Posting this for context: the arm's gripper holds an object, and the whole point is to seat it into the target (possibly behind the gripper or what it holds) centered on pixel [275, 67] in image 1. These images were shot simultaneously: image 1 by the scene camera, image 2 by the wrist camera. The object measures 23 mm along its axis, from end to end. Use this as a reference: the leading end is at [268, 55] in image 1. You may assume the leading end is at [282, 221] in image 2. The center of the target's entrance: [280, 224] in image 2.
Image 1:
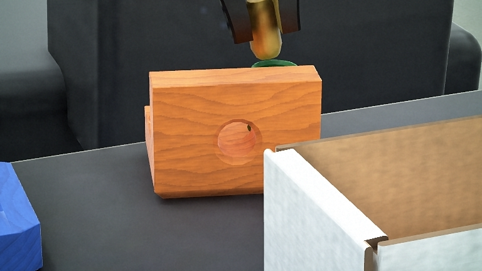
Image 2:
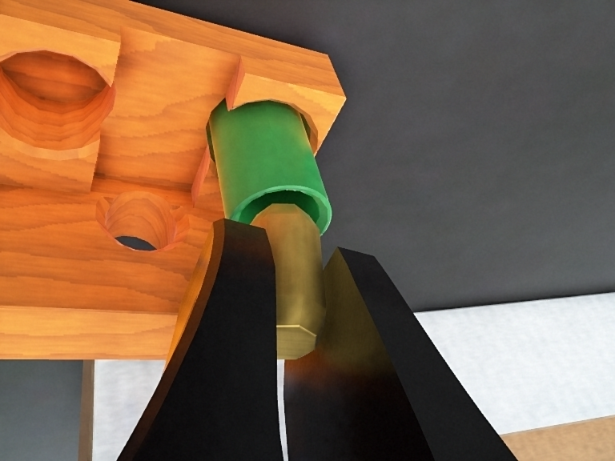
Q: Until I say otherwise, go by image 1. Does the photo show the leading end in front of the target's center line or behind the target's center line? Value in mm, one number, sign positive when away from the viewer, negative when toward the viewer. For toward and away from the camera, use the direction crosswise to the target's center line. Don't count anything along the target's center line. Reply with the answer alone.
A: 4

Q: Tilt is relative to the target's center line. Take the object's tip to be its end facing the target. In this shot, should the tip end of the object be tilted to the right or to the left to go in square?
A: It should be tilted to the left.

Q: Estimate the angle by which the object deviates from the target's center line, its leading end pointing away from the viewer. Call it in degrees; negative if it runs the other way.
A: 1
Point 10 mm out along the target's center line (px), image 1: [275, 42]
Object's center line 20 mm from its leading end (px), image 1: [258, 5]
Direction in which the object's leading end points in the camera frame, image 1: [0.18, 0.90, 0.40]
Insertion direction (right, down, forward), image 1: [-0.01, 0.92, 0.39]
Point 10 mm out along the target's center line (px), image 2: [292, 271]
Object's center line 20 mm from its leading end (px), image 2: [285, 325]
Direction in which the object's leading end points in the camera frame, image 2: [-0.05, -0.71, 0.70]
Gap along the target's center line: 3 mm
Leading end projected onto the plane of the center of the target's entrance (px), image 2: [278, 206]
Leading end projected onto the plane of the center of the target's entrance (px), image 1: [268, 64]

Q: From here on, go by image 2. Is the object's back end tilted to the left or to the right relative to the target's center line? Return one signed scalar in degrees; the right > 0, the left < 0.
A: -9
